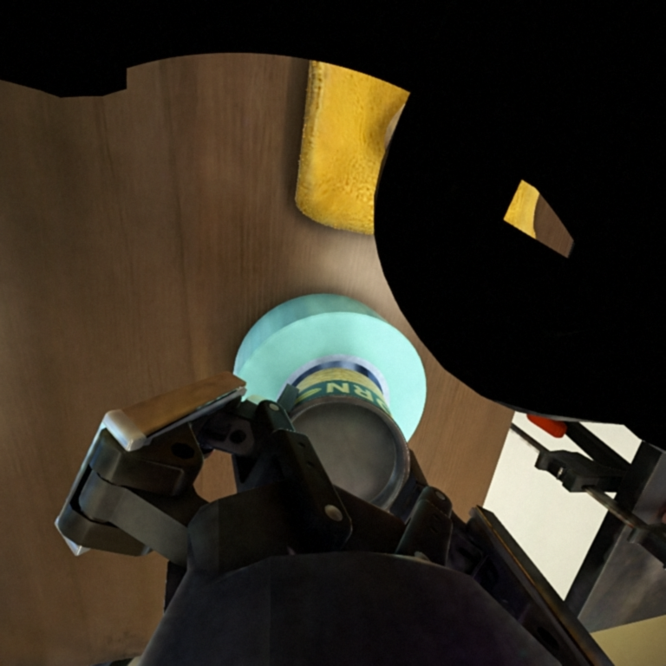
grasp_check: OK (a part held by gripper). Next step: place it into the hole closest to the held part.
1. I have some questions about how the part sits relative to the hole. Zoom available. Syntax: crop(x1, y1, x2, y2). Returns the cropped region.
crop(220, 310, 460, 550)
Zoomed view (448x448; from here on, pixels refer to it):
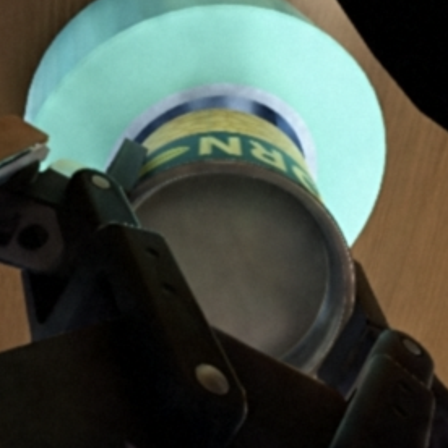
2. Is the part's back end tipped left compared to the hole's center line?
yes
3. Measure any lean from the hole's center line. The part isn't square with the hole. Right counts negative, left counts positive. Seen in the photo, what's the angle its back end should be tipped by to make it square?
-8.2°
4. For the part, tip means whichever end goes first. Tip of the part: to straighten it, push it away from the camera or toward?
Toward
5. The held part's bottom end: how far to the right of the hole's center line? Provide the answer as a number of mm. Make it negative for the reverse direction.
-0.5
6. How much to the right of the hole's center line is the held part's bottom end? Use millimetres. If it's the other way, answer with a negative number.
-0.5
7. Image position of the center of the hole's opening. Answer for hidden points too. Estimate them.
(213, 185)
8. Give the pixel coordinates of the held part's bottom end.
(218, 201)
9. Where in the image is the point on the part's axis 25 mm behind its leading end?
(218, 234)
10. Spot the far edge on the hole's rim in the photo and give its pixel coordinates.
(242, 256)
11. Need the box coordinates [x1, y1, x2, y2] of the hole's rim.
[114, 95, 305, 265]
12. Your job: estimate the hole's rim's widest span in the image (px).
197
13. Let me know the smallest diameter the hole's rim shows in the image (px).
163
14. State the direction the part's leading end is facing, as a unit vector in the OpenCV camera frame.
[0.01, -0.14, 0.99]
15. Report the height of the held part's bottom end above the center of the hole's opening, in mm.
9.7
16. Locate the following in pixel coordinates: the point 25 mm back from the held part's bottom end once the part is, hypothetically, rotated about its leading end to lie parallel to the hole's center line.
(237, 249)
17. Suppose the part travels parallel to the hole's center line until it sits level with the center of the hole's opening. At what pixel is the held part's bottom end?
(211, 185)
